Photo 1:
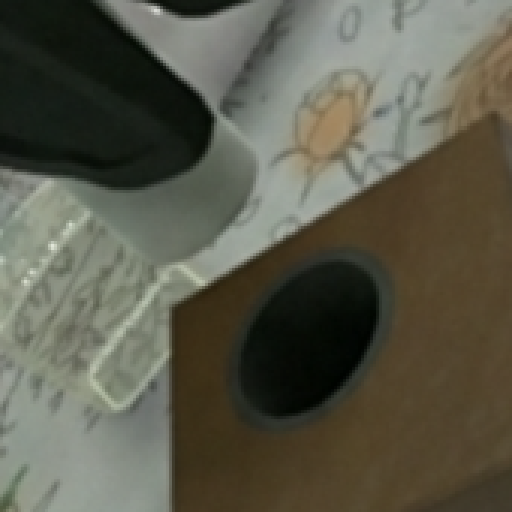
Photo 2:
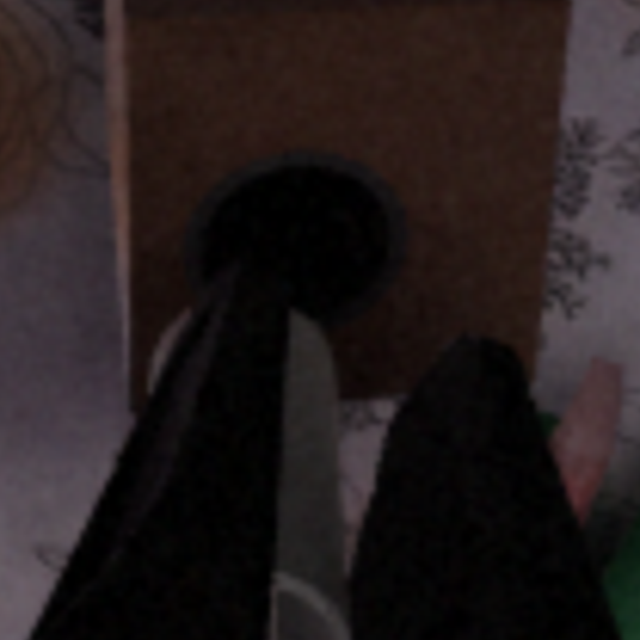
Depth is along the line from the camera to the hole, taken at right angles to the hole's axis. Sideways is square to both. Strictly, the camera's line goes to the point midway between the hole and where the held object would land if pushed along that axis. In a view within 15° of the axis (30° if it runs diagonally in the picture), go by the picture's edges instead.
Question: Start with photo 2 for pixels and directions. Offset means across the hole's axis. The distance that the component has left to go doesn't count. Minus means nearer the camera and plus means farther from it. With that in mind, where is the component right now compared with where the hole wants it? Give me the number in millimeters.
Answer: -1 mm
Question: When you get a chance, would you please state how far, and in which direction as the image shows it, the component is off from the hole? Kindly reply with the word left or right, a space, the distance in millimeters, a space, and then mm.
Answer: left 7 mm
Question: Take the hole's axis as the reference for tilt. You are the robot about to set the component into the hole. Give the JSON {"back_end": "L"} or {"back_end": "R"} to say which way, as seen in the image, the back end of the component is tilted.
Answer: {"back_end": "L"}
